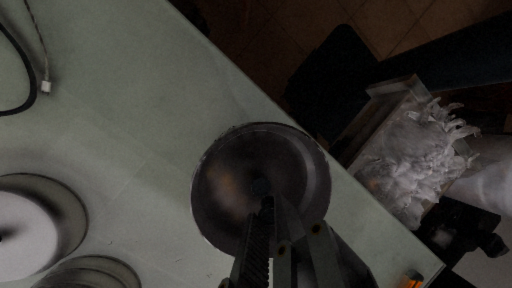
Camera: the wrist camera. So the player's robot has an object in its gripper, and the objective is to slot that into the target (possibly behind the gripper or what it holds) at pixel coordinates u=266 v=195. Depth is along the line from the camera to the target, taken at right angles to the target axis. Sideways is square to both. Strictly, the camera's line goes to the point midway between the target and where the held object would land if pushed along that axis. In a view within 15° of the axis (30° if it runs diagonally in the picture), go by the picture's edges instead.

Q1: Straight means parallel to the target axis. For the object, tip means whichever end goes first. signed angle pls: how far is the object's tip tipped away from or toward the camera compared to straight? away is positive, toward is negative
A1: -13°
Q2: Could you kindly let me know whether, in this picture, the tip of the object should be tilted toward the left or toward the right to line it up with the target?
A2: The tip should be tilted toward the left.
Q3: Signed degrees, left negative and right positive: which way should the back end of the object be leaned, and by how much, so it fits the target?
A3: +10°
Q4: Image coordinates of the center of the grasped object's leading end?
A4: (268, 202)
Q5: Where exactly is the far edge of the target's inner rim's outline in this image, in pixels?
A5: (291, 249)
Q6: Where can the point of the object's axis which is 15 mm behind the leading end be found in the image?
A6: (271, 214)
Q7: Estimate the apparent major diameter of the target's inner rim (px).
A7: 143 px
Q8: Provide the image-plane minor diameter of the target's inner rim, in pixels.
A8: 130 px
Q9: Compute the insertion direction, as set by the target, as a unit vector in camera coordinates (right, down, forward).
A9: [-0.16, -0.14, 0.98]
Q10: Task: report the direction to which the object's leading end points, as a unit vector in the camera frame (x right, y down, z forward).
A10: [-0.09, -0.41, 0.91]
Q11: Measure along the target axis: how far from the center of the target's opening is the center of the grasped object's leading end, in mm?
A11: 13.0 mm
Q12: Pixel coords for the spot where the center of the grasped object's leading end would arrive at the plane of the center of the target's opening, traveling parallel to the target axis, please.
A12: (265, 195)
